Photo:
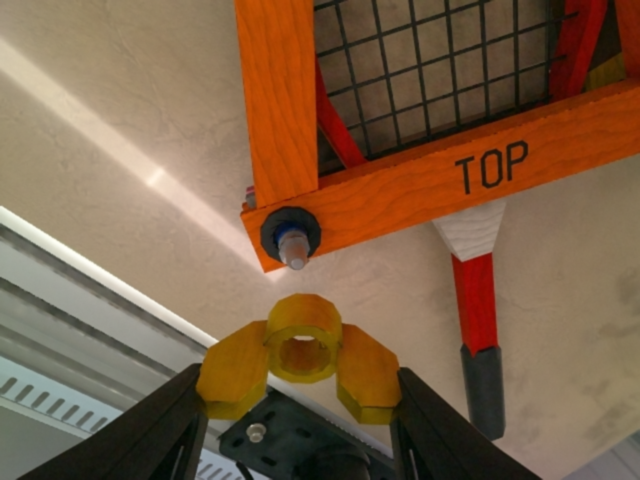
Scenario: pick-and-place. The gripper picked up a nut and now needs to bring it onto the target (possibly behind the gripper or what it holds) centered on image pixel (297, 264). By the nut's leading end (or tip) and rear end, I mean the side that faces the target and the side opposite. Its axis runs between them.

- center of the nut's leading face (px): (304, 321)
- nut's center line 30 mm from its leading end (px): (299, 410)
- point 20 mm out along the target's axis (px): (303, 295)
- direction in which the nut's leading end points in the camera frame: [0.00, -0.48, 0.88]
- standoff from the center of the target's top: 25 mm
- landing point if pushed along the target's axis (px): (296, 279)
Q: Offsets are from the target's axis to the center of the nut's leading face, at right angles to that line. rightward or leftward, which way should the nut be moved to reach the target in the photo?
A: rightward
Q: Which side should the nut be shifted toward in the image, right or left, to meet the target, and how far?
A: Right, 1 mm
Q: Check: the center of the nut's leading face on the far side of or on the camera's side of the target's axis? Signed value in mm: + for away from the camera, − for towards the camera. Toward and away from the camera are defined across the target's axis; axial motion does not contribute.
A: 6
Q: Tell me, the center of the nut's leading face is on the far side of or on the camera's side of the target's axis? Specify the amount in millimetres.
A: far side, 6 mm
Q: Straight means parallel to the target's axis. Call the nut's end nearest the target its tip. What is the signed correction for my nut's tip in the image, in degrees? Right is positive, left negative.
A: -9°
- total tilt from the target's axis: 10°
